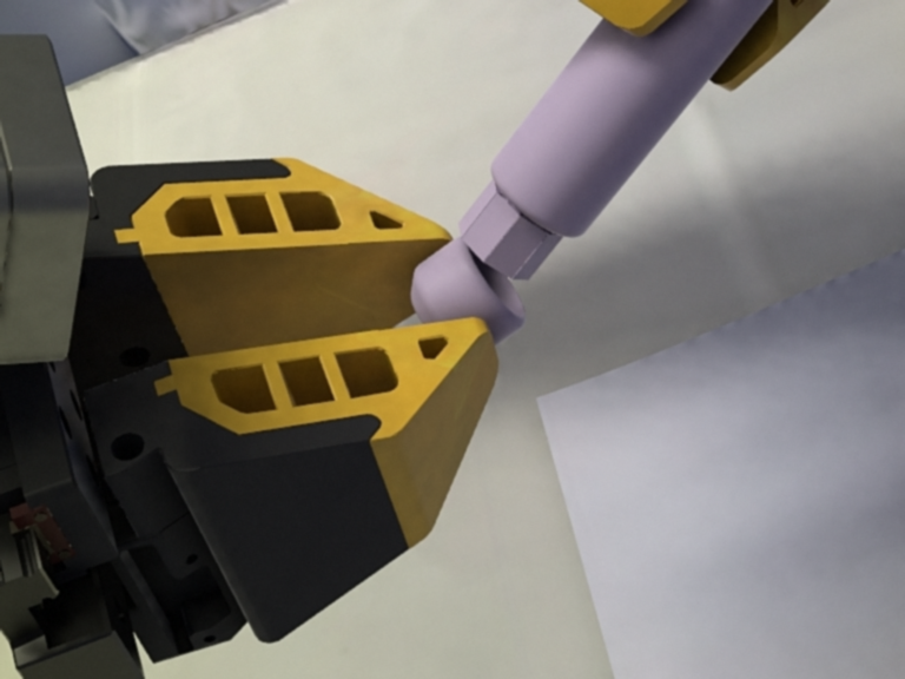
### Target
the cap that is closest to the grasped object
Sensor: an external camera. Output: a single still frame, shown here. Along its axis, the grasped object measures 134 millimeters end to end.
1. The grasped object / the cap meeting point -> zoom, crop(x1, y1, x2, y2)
crop(330, 0, 850, 520)
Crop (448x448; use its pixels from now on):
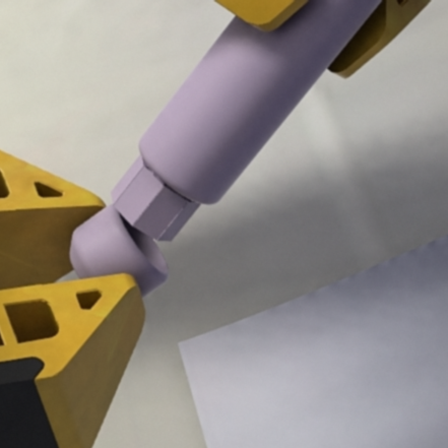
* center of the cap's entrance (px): (143, 239)
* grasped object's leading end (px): (140, 216)
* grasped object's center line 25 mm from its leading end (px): (210, 128)
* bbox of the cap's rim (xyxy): [118, 206, 167, 273]
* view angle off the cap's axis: 77.8°
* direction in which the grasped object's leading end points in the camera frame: [-0.58, 0.73, 0.36]
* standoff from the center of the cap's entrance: 5.1 mm
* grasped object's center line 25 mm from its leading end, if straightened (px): (234, 150)
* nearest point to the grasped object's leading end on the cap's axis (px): (161, 226)
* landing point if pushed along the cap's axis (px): (122, 230)

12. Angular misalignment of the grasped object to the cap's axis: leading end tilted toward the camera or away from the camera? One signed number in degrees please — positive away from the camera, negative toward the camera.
7.4

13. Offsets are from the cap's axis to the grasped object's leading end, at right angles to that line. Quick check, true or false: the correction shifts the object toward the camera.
False
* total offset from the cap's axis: 12.7 mm
